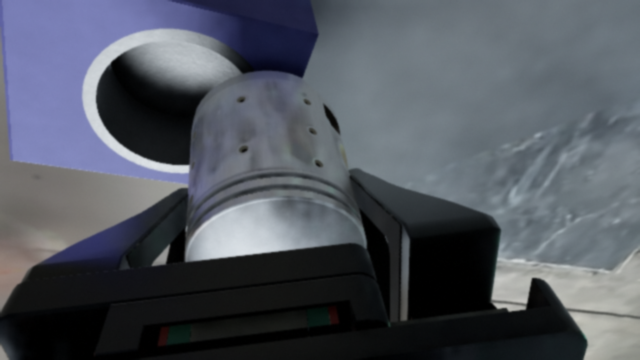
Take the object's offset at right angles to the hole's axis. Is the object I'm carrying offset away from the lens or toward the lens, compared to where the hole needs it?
It's offset away from the lens.

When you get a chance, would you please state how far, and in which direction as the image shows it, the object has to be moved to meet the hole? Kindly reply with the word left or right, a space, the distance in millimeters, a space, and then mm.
left 31 mm
